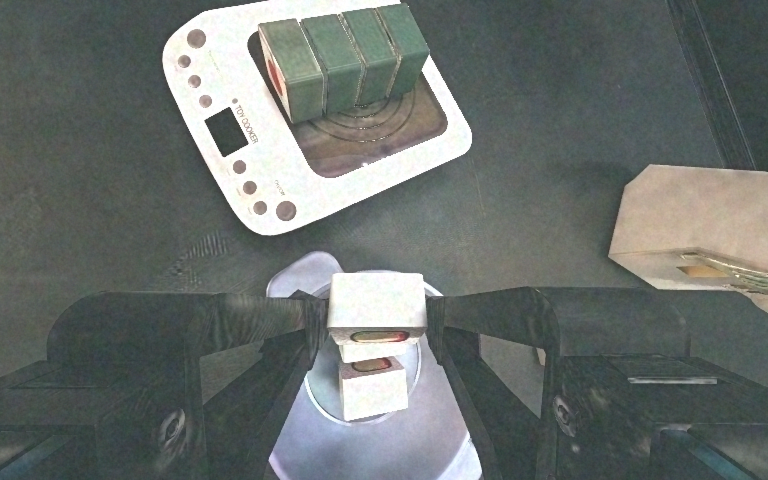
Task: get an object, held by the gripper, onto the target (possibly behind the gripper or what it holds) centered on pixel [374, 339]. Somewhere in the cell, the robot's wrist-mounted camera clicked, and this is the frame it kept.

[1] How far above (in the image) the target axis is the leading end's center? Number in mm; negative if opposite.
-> -2.3
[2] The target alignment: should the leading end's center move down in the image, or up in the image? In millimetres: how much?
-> Up, 2.3 mm
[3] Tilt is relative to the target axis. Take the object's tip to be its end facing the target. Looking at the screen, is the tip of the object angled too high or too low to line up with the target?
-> Too low
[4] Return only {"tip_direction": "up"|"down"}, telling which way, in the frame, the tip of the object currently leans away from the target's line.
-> {"tip_direction": "down"}
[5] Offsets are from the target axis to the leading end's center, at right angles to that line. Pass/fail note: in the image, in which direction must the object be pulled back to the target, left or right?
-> Right
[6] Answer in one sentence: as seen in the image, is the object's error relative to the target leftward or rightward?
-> Its error is leftward.
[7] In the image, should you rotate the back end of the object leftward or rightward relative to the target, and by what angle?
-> Rightward, 11°
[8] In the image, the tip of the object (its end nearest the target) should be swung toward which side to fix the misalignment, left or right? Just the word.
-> left
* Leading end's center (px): [376, 348]
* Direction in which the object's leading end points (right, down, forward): [-0.04, 0.52, 0.85]
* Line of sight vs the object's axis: 8°
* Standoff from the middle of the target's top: 11.4 mm
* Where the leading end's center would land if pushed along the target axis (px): [372, 343]
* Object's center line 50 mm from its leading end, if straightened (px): [407, 383]
